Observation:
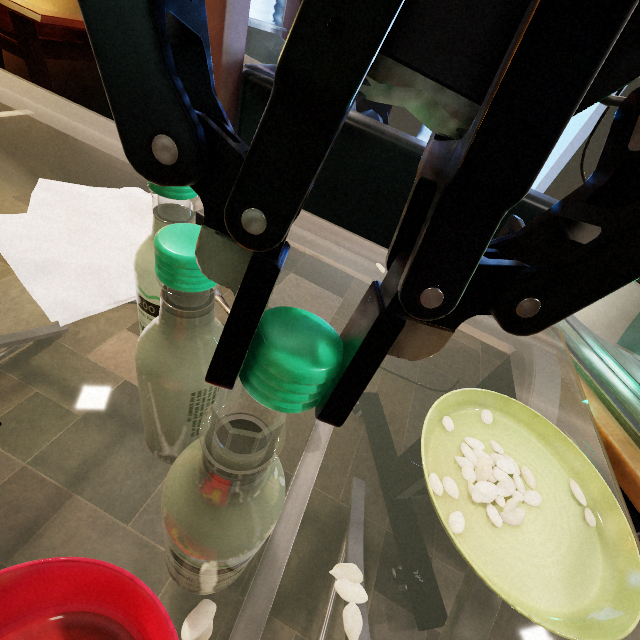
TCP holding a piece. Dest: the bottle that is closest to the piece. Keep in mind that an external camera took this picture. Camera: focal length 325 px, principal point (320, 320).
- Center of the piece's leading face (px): (281, 377)
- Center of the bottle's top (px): (252, 402)
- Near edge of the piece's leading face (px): (272, 412)
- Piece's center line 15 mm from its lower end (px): (300, 339)
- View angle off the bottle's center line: 31.6°
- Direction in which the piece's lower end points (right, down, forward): [-0.39, 0.75, 0.53]
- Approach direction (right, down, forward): [-0.29, 0.69, 0.66]
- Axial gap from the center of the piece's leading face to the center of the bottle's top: 3 mm
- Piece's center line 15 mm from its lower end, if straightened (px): (294, 343)
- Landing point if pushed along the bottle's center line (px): (279, 382)
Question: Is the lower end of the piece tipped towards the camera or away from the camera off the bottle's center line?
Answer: Towards
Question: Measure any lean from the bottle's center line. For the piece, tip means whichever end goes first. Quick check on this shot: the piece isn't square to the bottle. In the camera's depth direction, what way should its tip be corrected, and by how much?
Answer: Away from the camera, 8.5°
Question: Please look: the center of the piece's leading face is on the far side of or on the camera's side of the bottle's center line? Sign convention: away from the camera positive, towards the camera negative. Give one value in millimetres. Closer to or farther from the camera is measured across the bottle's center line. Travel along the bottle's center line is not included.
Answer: +9
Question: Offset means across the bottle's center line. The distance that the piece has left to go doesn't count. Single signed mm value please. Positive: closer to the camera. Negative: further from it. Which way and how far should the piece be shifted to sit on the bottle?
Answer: 9
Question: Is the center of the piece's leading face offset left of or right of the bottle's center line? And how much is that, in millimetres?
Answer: Right, 5 mm
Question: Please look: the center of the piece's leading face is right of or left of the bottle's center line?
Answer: Right
